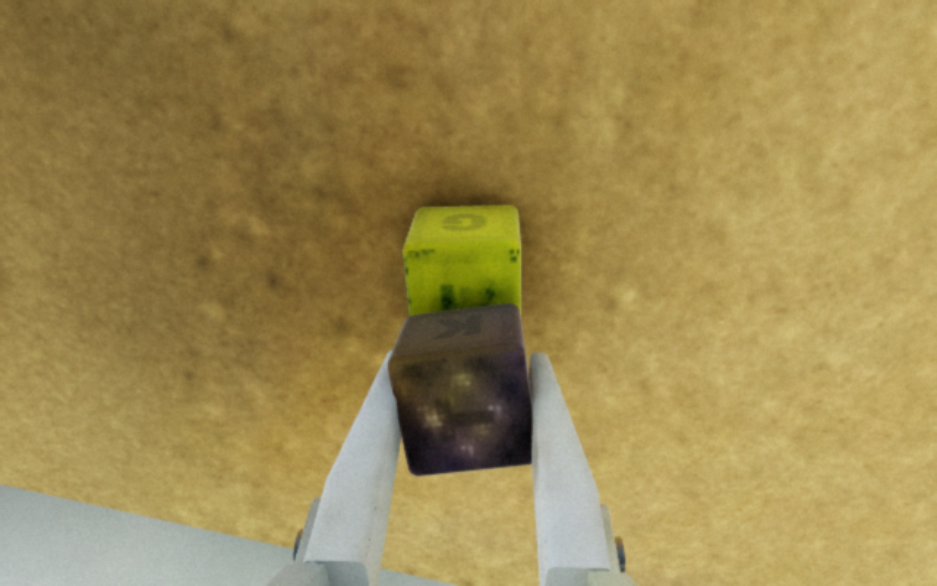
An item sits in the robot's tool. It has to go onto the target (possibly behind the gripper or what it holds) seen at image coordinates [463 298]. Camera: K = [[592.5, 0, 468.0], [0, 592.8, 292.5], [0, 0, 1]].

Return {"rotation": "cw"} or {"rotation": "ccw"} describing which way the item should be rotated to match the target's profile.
{"rotation": "cw"}

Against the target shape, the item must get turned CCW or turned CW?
CW

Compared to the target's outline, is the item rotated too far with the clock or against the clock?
against

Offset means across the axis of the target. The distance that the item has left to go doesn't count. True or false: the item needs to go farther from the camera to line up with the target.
False

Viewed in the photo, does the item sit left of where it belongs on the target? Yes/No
No

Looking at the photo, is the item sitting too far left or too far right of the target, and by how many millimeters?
Too far right, 3.5 mm

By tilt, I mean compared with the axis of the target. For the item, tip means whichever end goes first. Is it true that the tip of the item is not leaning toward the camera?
Yes

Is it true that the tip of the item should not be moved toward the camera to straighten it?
No
